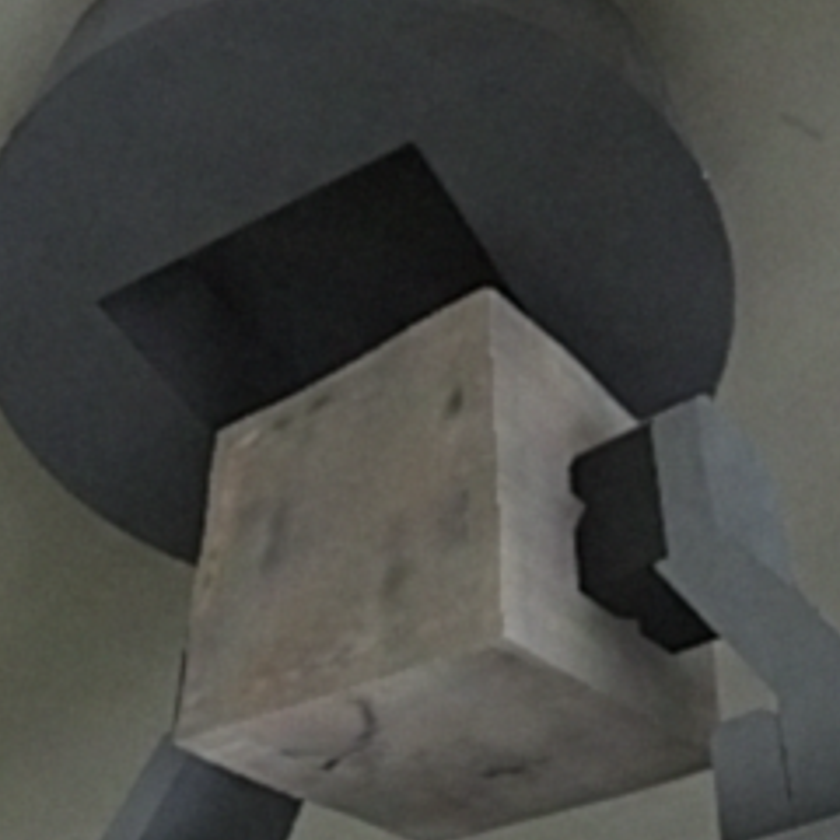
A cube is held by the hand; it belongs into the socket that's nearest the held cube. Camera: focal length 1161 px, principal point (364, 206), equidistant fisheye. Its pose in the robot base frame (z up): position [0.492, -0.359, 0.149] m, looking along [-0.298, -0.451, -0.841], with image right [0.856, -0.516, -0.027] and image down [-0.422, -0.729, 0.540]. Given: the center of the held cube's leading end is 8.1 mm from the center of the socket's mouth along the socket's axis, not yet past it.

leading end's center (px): (455, 448)
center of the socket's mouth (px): (345, 356)
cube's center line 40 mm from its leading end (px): (457, 765)
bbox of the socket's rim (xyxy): [94, 139, 585, 520]
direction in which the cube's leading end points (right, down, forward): [0.04, -0.66, 0.75]
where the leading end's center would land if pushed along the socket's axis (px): (453, 402)
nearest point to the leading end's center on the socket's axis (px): (342, 401)
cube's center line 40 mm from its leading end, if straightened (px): (466, 739)
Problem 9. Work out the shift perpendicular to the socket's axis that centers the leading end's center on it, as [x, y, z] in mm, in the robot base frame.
[-7.6, 12.9, 0.0]
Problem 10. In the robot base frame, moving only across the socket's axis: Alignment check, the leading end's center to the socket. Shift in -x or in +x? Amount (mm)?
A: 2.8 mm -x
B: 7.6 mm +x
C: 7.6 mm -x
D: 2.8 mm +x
C
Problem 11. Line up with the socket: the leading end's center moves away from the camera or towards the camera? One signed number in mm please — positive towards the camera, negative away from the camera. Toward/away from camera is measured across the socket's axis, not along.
7.4
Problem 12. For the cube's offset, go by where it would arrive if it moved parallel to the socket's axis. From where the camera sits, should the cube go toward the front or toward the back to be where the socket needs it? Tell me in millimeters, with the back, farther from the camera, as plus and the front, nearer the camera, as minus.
-7.4 mm
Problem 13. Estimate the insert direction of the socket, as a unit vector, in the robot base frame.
[0.00, 0.00, -1.00]
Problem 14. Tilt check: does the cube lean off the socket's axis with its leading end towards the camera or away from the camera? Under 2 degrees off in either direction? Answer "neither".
towards
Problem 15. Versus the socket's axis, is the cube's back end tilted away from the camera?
yes
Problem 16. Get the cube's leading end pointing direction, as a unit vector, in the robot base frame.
[0.09, 0.12, -0.99]
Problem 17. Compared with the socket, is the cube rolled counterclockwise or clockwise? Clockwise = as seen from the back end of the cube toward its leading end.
counterclockwise
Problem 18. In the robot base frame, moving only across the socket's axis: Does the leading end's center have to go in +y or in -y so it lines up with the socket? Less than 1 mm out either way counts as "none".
+y
